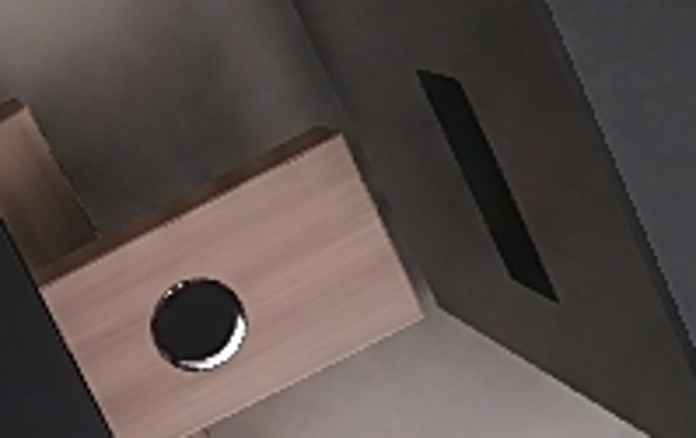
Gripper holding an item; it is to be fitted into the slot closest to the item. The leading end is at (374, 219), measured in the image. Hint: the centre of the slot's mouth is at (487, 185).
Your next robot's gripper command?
Tilt the item's tail end 3° down in the image, pivoting on its leading end. Turn it 4° clockwise, as seen from its tail end. Move the item 2 mm down in the image and 13 mm closer to the camera. Then slide it straight in.

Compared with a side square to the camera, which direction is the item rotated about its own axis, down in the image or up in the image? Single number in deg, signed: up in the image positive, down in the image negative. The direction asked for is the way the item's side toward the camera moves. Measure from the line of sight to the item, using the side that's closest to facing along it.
-16
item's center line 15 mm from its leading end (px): (212, 301)
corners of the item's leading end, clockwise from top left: (321, 122), (343, 130), (427, 317), (403, 301)
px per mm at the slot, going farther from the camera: 3.9
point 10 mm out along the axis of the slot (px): (370, 252)
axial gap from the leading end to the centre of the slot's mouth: 6 mm
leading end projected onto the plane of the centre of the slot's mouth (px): (434, 185)
